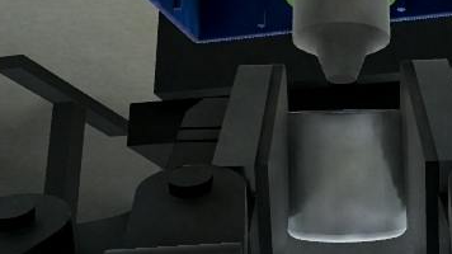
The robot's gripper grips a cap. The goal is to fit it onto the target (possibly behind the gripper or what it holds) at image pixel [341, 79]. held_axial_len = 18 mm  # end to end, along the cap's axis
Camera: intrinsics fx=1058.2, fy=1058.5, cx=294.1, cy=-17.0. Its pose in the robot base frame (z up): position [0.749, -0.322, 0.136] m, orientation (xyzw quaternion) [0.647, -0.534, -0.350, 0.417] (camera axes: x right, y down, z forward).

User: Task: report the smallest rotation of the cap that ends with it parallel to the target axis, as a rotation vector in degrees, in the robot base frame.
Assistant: [-5, 18, 0]
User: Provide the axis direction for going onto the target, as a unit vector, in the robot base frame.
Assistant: [0.00, 0.00, -1.00]
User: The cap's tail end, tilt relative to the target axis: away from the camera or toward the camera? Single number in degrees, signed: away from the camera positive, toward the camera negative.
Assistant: +18
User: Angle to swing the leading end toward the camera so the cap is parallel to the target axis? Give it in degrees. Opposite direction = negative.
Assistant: -18
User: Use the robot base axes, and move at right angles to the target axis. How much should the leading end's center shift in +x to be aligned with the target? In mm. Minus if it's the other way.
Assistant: 0.0
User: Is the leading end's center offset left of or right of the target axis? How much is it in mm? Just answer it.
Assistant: 0.2 mm right
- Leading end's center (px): (343, 110)
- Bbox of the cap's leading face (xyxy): [284, 109, 402, 113]
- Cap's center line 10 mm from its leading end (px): (345, 178)
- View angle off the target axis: 71°
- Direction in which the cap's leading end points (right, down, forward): [-0.03, -0.99, 0.10]
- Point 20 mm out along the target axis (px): (343, 210)
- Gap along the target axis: 5.0 mm
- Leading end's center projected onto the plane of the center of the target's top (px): (342, 79)
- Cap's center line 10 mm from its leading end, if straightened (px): (343, 176)
